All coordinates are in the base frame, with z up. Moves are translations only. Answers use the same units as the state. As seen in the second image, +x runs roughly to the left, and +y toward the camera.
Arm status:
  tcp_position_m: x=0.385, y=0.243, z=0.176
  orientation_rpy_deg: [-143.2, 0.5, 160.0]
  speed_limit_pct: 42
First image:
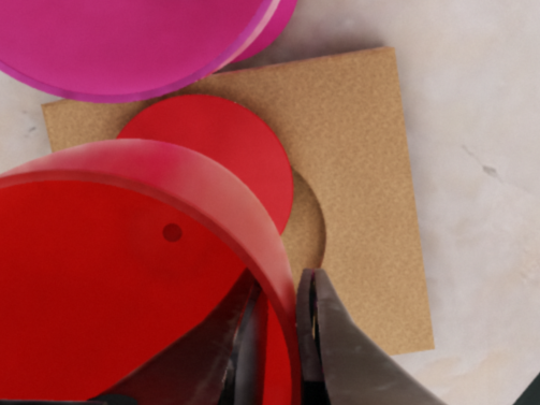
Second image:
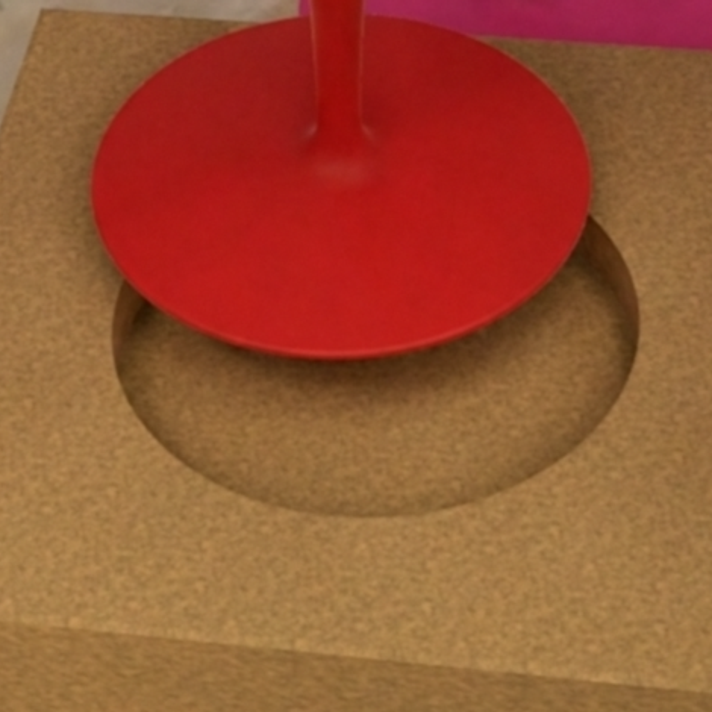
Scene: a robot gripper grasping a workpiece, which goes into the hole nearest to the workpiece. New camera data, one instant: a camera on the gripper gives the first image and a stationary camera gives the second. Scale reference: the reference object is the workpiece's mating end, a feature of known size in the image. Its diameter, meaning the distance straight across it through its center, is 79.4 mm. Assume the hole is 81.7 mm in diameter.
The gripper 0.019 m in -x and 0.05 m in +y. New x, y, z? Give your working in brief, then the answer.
Now at x=0.385, y=0.243, z=0.176
Move by x=-0.019, y=0.050, z=0.000
x: 0.385 - 0.019 = 0.366
y: 0.243 + 0.050 = 0.293
z: 0.176 + 0.000 = 0.176
Answer: x=0.366, y=0.293, z=0.176
